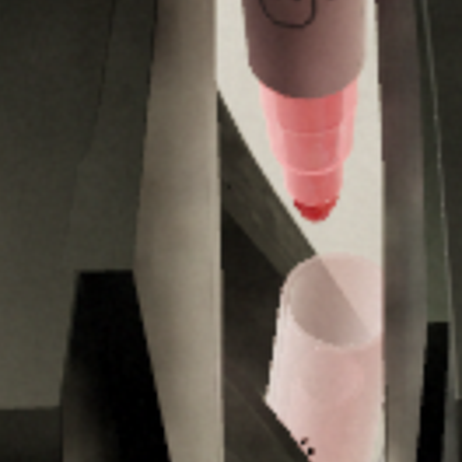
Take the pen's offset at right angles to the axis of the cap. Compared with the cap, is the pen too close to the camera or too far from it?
Too far
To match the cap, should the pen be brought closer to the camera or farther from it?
Closer
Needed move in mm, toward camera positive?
6.5 mm
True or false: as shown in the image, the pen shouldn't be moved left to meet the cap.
True
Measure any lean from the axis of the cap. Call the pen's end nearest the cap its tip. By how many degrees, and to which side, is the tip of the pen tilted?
6° to the right
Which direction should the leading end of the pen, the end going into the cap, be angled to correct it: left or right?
left
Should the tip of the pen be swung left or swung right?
It should be swung left.
